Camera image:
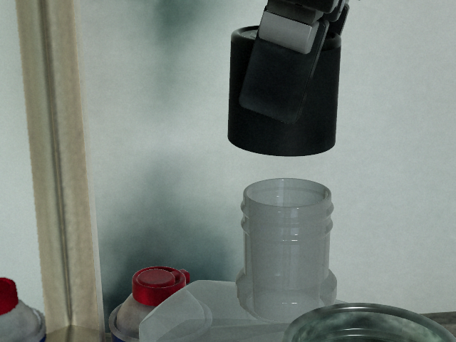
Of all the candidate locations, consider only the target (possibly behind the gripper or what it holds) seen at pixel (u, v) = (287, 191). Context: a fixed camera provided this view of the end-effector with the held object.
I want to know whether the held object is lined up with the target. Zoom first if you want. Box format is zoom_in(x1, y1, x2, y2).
zoom_in(170, 90, 340, 260)
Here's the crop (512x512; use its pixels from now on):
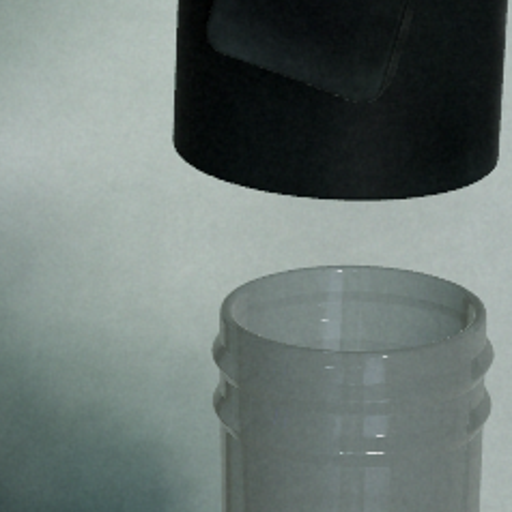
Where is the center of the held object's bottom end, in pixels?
(334, 151)
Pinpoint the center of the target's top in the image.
(352, 306)
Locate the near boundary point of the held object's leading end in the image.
(333, 201)
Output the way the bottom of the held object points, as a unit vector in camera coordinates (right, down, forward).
[-0.03, 0.94, 0.33]
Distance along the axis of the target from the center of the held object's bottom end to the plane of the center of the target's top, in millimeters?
21 mm
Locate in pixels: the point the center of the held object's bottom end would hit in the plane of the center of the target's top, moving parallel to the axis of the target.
(333, 307)
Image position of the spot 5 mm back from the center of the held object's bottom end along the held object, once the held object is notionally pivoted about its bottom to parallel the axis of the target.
(335, 113)
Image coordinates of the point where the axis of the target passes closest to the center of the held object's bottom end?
(354, 150)
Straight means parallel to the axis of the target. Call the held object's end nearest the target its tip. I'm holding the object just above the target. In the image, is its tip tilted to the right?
No
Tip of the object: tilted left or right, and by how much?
Left by 2°
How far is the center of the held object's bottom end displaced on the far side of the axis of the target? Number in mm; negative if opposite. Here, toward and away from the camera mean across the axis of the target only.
0
